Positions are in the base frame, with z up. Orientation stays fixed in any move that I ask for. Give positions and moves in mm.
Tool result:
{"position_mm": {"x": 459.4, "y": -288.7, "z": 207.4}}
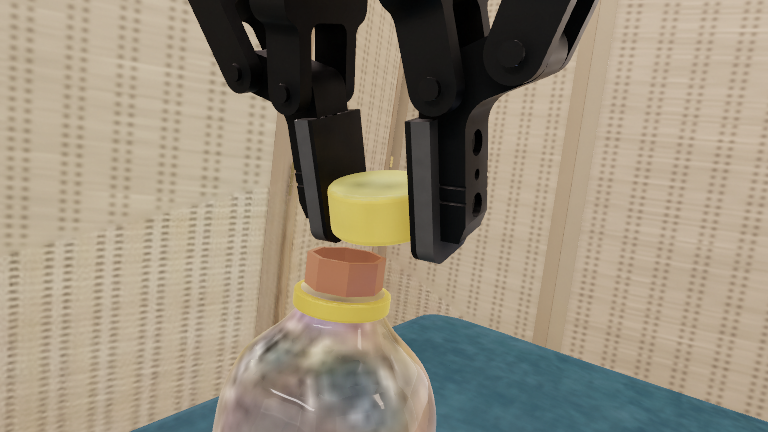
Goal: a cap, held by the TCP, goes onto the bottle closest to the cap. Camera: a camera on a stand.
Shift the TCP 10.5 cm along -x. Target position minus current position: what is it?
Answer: {"x": -105.0, "y": 0.0, "z": 0.0}
